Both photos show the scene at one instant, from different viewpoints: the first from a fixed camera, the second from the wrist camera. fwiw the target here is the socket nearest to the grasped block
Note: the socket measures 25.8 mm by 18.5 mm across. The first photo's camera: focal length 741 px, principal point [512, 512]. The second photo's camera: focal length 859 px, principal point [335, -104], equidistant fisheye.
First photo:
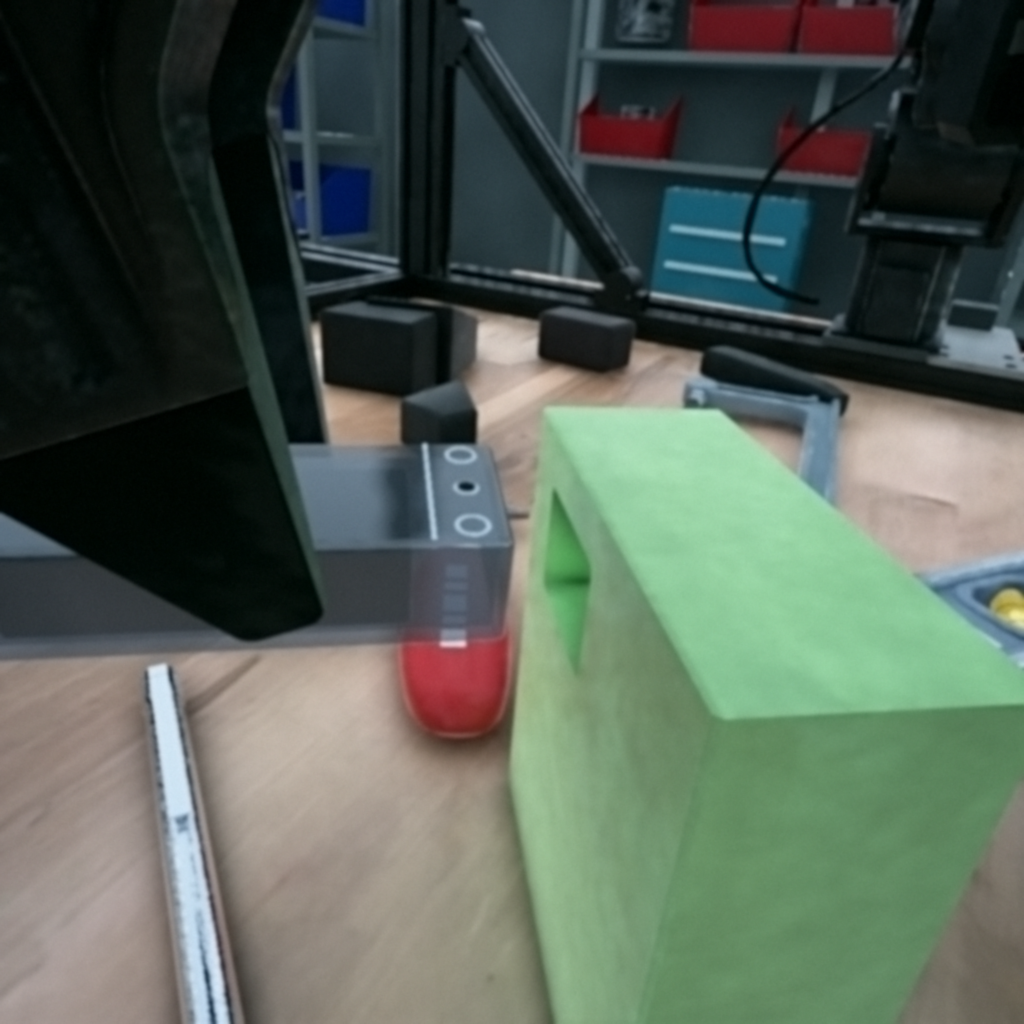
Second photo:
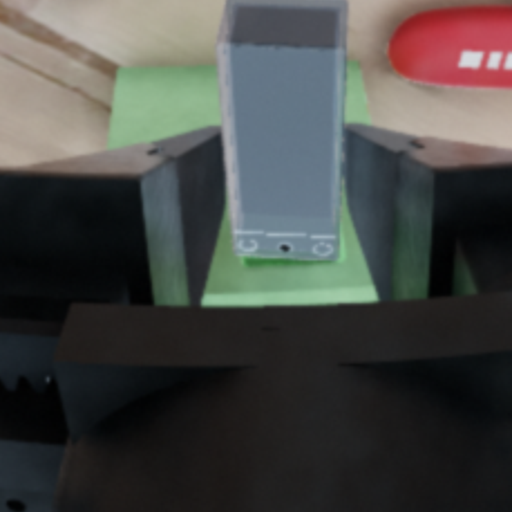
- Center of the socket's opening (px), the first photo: [564, 576]
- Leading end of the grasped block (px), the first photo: [498, 537]
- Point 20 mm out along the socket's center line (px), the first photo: [429, 578]
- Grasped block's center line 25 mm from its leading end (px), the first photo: [316, 541]
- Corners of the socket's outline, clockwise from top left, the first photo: [553, 483], [592, 568], [576, 681], [542, 582]
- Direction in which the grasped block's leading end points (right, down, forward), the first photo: [0.99, -0.01, 0.17]
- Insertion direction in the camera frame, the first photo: [0.99, 0.00, 0.16]
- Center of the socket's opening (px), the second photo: [291, 235]
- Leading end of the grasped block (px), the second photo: [288, 232]
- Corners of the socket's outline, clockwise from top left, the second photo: [239, 210], [338, 205], [346, 261], [241, 266]
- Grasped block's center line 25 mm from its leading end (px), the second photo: [286, 161]
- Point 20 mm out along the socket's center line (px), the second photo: [291, 183]
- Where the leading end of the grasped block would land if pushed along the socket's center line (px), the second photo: [288, 258]
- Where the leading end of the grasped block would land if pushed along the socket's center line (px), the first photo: [571, 537]

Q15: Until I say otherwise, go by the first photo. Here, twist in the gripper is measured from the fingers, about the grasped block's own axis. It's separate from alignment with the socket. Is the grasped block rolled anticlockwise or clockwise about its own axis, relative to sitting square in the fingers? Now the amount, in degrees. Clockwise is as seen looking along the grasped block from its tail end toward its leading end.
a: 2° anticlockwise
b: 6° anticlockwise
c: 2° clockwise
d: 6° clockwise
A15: d

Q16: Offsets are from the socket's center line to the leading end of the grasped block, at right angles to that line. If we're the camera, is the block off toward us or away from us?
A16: toward us

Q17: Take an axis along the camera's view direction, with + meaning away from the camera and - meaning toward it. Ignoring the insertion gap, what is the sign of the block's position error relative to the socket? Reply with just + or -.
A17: -

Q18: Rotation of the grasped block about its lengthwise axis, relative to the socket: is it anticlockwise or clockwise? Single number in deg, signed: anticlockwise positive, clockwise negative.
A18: -8
